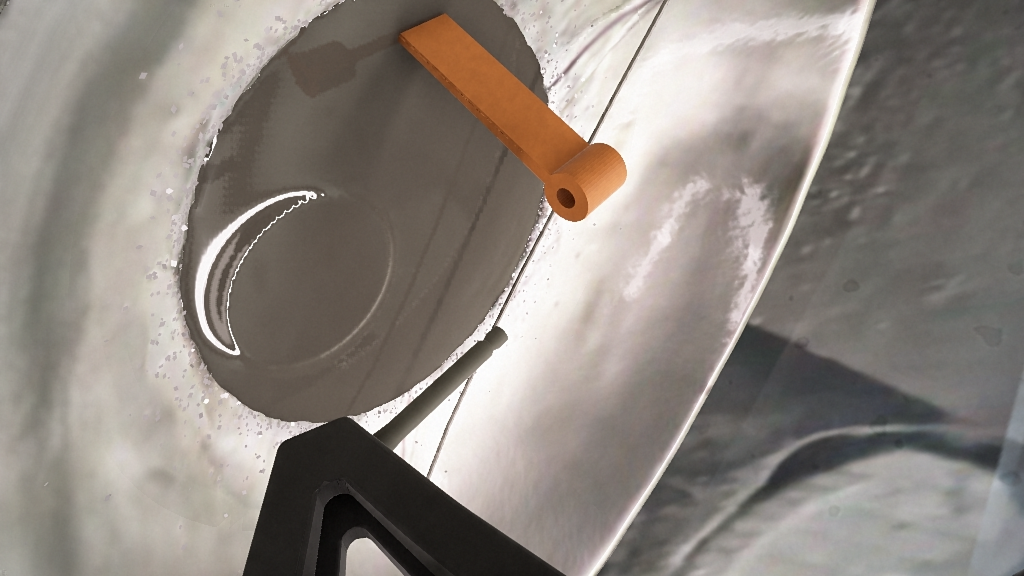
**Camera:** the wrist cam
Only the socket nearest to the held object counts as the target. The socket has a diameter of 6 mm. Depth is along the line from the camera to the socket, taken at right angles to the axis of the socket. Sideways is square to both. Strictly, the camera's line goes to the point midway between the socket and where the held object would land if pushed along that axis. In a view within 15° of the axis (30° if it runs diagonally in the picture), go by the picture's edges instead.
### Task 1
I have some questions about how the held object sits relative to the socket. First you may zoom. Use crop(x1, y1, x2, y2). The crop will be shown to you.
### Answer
crop(380, 140, 730, 490)
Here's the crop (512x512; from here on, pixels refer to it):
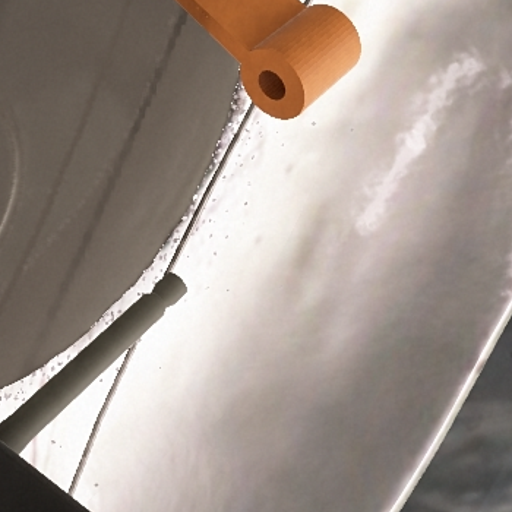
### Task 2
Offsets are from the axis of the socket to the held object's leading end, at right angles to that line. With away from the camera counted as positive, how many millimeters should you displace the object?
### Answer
-14.1 mm
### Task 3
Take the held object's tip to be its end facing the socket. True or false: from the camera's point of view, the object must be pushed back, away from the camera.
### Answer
False
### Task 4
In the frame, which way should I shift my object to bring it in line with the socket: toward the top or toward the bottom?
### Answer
top
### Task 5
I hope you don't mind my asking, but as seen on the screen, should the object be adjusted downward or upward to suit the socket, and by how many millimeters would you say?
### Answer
Upward, 15.2 mm
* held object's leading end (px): [177, 283]
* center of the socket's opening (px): [271, 85]
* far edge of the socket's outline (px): [263, 93]
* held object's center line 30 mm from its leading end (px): [49, 401]
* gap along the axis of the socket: 33.1 mm
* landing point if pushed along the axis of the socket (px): [289, 179]
